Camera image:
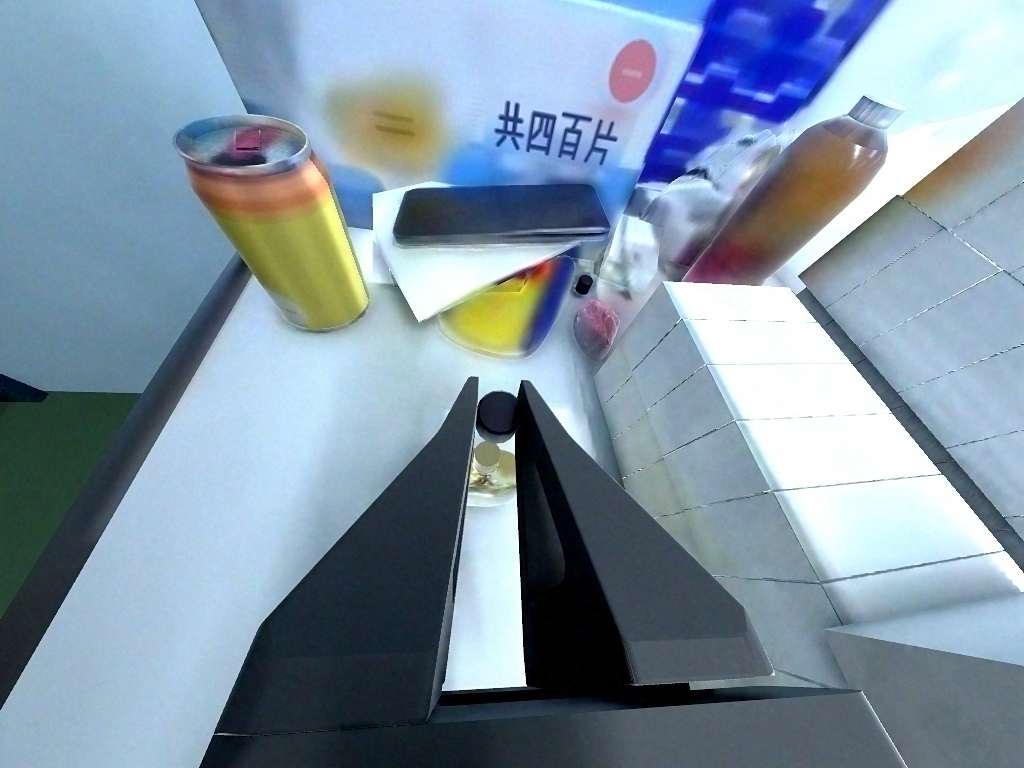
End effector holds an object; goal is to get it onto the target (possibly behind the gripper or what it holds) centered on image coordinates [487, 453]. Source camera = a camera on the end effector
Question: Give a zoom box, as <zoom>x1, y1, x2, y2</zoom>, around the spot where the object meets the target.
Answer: <zoom>430, 360, 560, 490</zoom>
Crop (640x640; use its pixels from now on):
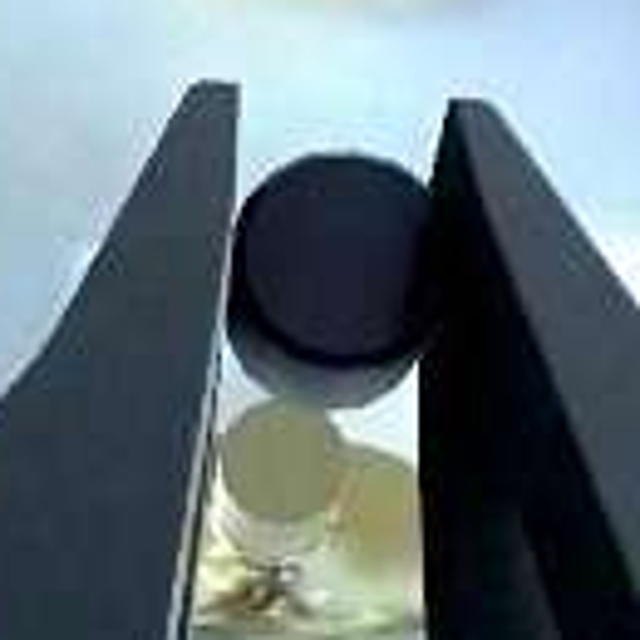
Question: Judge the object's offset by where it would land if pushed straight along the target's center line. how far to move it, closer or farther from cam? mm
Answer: closer, 1.8 mm
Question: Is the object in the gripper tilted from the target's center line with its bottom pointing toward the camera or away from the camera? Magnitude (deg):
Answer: 8° away
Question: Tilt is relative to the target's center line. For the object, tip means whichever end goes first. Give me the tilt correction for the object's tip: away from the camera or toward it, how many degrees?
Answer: Toward the camera, 8°
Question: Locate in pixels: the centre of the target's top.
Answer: (284, 459)
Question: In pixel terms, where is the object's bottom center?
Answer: (327, 309)
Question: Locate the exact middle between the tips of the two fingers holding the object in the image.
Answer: (335, 148)
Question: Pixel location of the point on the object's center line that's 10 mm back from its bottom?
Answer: (341, 270)
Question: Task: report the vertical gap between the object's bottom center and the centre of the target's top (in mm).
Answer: 29.3
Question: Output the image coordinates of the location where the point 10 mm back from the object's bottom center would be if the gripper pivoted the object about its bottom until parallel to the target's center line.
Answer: (342, 249)
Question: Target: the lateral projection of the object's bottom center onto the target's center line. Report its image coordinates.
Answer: (315, 331)
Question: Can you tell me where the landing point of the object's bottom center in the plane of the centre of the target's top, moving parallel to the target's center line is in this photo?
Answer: (293, 441)
